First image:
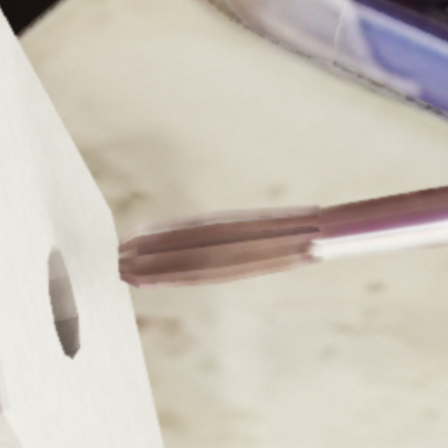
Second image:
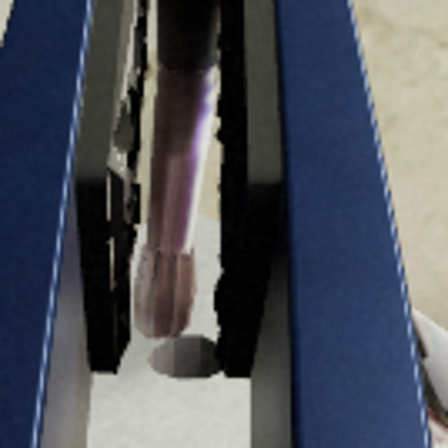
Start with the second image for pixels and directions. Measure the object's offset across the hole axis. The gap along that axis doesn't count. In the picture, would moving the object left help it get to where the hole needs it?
No
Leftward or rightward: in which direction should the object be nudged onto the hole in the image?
Rightward
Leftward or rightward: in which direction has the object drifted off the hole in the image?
Leftward
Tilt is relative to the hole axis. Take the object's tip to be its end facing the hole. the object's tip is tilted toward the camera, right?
yes
